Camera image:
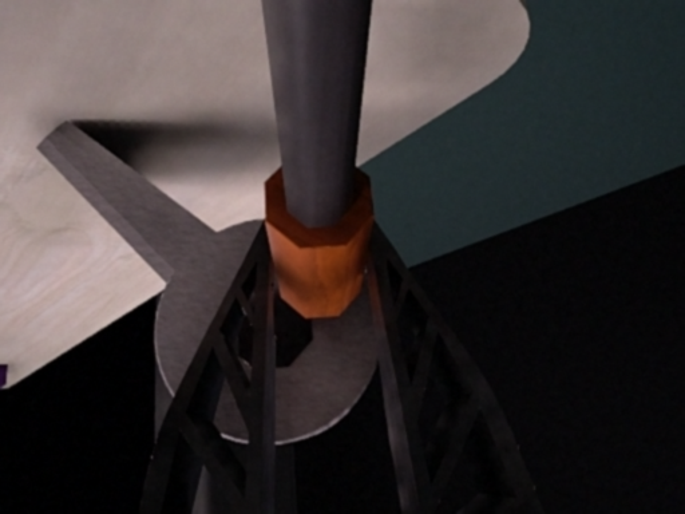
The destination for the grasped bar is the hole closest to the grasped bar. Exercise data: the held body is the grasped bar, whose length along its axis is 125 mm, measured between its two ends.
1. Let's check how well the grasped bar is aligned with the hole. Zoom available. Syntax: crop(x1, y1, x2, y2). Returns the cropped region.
crop(180, 100, 490, 410)
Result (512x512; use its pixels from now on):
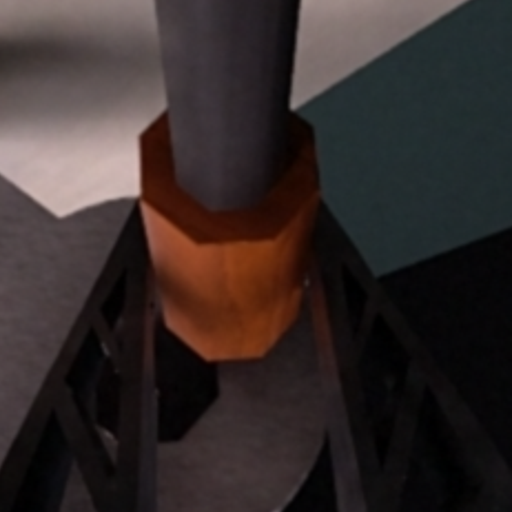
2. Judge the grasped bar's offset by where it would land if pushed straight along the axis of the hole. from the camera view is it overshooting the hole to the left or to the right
to the right
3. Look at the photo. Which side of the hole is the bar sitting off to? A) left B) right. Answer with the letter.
B
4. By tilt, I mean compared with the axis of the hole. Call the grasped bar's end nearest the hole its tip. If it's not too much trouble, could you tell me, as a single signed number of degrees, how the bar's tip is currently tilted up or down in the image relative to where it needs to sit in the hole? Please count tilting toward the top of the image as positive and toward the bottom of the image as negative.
-5°
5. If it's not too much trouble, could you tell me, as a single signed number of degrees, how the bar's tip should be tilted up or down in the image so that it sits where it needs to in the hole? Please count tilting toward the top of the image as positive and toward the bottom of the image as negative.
+5°
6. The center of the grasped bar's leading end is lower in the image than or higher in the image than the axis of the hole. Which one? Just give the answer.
Higher
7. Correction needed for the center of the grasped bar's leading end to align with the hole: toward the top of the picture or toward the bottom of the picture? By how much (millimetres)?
Down, 9 mm
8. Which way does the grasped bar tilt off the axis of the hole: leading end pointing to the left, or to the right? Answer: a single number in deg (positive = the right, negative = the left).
-1
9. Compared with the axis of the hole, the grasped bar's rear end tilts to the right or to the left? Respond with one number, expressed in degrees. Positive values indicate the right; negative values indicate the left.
+1
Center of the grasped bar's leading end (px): [230, 296]
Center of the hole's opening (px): [146, 371]
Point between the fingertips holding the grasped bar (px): [226, 198]
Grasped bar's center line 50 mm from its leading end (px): [227, 101]
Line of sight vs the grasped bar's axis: 19°
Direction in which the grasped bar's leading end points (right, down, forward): [-0.03, 0.37, 0.93]
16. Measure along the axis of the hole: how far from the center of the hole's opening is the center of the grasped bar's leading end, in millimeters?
Hard to tell from nearly end-on: probably 5 to 20 mm. A look from the side would settle it.
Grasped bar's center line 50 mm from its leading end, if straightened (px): [215, 151]
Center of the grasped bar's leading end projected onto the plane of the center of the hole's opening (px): [231, 311]
